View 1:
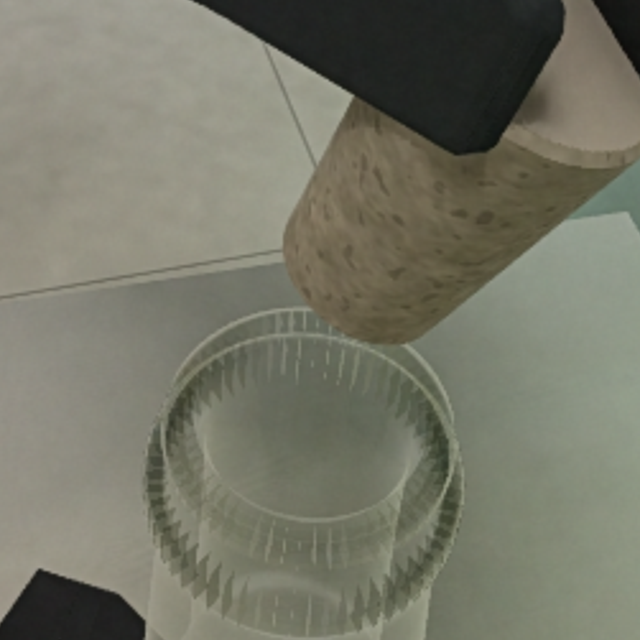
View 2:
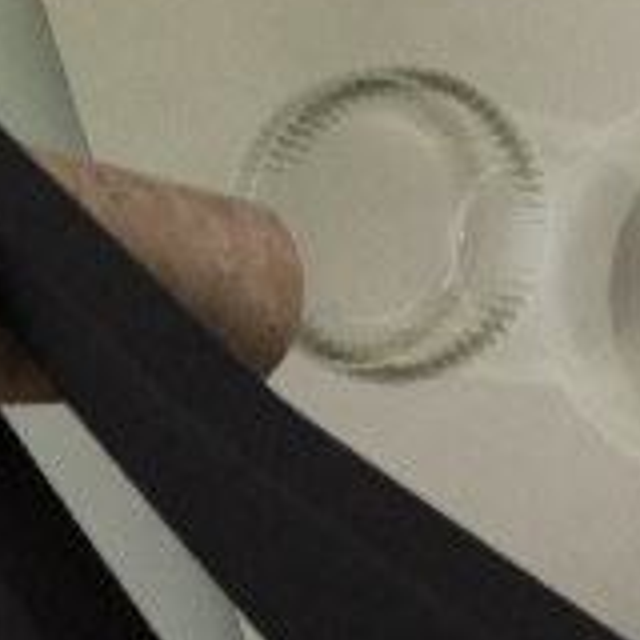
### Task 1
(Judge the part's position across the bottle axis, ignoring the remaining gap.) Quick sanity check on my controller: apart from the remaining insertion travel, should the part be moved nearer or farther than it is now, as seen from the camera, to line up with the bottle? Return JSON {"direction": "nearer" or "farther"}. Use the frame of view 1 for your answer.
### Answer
{"direction": "nearer"}
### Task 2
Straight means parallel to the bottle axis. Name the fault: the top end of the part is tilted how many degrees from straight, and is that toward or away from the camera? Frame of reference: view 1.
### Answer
3.3 degrees toward the camera
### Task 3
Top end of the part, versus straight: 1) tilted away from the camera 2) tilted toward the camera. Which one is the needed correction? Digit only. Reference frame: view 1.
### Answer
1
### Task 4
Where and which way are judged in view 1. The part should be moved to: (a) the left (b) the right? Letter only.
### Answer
a
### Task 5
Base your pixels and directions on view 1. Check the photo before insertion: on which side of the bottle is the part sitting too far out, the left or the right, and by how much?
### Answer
The right, 2.9 mm
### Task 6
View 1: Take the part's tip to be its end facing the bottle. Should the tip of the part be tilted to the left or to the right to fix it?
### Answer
The tip should be tilted to the right.
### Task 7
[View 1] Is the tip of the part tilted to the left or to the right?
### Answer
The tip is tilted to the left.
